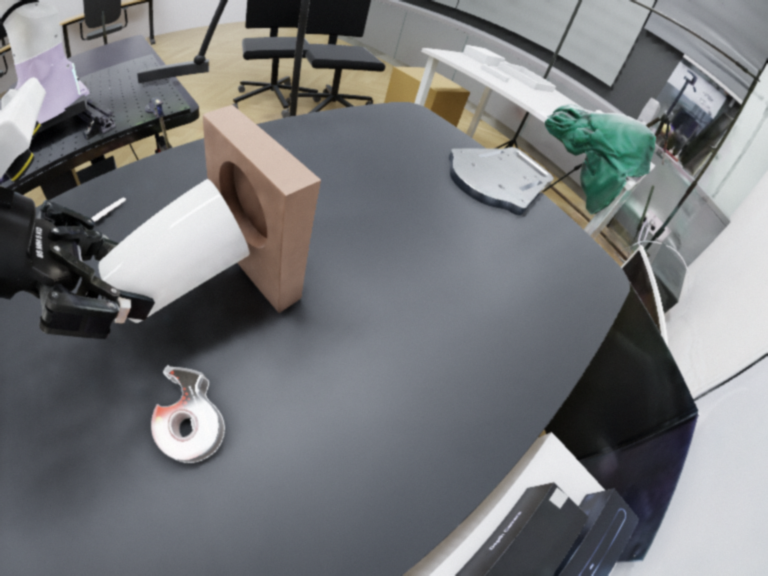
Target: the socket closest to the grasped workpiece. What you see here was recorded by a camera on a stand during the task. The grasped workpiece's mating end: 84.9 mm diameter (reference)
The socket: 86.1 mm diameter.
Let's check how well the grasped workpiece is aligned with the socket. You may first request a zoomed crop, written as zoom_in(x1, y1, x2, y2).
zoom_in(60, 90, 320, 350)
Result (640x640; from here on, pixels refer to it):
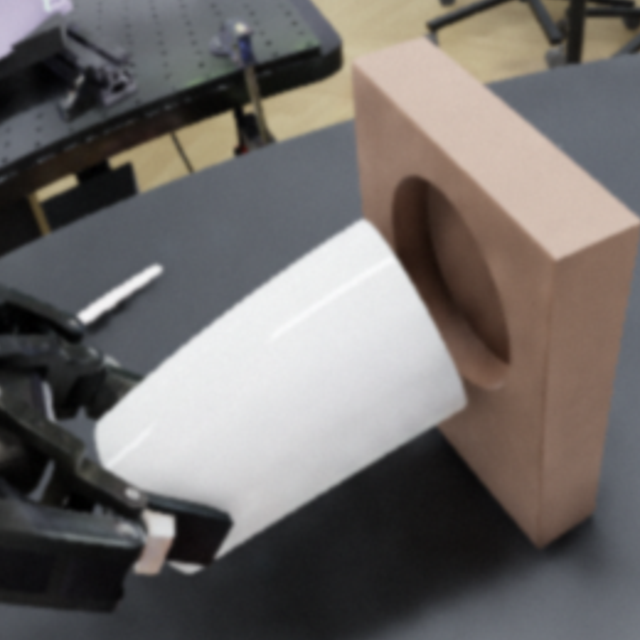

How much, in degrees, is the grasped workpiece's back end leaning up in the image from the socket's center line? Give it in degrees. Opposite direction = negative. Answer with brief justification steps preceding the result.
Leading end at [412, 313]
50 mm back along its center line: [304, 382]
If it were straight, that would be at [301, 373]
The difference has a component of 10.4 px down in the image
At about 2.63 px/mm, that's 10.4 / 2.63 = 4.0 mm
Its back end leans asin(4.0 / 50) = 5° that way, so its leading end points up in the image
Final answer: -5

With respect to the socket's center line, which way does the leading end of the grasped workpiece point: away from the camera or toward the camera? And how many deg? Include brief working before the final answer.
If it were straight, the grasped workpiece would be seen about 73° from end-on
It's seen about 83° from end-on
Its back end leans 83 - 73 = 10° away from the camera, so its leading end points toward the camera
Final answer: toward, 10°

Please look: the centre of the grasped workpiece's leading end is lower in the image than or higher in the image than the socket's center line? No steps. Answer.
lower
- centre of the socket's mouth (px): [445, 285]
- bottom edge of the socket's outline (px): [493, 389]
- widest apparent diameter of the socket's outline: 229 px
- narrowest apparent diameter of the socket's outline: 82 px
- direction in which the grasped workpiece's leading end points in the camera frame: [0.74, -0.55, 0.39]
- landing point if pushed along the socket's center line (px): [430, 304]
